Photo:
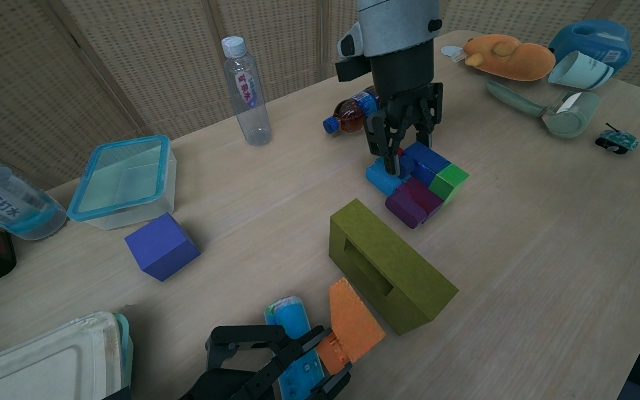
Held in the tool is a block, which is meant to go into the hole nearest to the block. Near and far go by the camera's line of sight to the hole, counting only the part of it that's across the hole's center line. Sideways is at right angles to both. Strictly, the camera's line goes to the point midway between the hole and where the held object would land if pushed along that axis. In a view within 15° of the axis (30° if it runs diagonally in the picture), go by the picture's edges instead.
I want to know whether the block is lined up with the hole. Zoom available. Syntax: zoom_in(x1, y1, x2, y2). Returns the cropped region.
zoom_in(290, 180, 480, 370)
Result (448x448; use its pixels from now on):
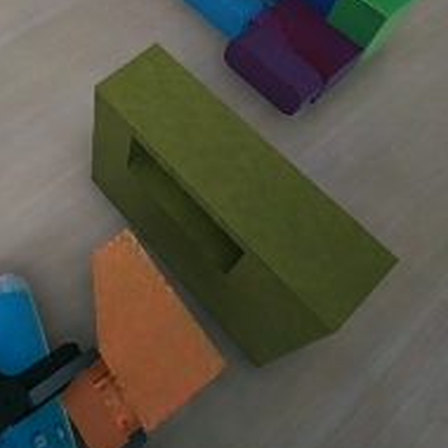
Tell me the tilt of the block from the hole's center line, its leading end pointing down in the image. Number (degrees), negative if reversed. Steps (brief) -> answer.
Leading end at (171, 294)
30 mm back along its center line: (113, 341)
If it were straight, that would be at (116, 345)
The difference has a component of 5.0 px up in the image
At about 2.75 px/mm, that's 5.0 / 2.75 = 1.8 mm
Its back end leans asin(1.8 / 30) = 3° that way, so its leading end points down in the image
So: 3
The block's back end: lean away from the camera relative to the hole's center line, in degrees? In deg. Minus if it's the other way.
7
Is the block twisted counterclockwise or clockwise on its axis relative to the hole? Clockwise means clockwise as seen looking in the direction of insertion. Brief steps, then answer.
Across its leading end, its midline runs from (126, 232) to (220, 363)
Matched to the hole, that would run from (126, 233) to (222, 363)
So it's rolled about 6° clockwise
So: clockwise
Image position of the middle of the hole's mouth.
(178, 205)
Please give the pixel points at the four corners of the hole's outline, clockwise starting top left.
(132, 135), (245, 252), (225, 275), (126, 168)
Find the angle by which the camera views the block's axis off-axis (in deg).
83 degrees
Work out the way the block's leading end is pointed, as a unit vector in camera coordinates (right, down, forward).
[0.82, -0.53, 0.22]
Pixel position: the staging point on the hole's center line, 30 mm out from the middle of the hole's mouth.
(128, 249)
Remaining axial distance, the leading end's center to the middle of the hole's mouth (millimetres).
26.6 mm
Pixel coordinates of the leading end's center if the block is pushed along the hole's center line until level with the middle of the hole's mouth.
(215, 253)
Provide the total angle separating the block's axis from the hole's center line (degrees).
8 degrees
